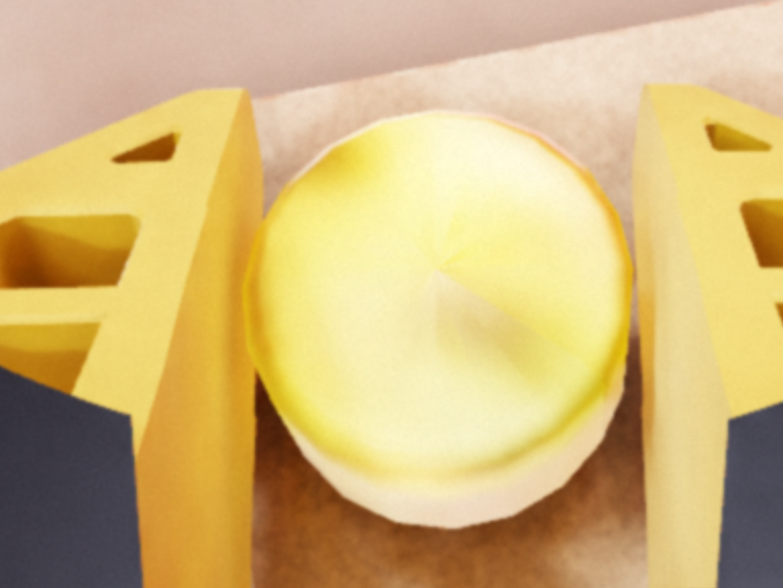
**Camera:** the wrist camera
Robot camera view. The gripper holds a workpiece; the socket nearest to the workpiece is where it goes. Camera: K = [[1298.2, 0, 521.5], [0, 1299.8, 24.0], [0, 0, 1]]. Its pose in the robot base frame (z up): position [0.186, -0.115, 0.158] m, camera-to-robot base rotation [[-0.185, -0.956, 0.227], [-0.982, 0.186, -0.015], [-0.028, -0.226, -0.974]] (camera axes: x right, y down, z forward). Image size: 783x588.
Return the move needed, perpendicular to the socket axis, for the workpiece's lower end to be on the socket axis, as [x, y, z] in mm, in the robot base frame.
[0.1, -0.1, 0.0]
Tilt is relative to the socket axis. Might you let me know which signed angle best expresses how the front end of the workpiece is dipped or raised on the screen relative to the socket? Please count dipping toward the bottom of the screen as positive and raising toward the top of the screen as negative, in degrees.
+21°
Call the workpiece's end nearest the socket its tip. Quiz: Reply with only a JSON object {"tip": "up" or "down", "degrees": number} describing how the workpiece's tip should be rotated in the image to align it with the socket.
{"tip": "up", "degrees": 21}
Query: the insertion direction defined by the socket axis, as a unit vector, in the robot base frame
[0.00, 0.00, -1.00]
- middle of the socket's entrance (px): (459,342)
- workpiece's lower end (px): (451,345)
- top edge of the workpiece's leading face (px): (458,188)
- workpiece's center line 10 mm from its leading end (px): (442,303)
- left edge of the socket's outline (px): (290,342)
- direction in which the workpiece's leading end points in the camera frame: [0.03, 0.56, 0.83]
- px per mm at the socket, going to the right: 10.6
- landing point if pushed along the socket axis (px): (458,344)
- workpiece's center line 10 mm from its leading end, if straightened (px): (441,347)
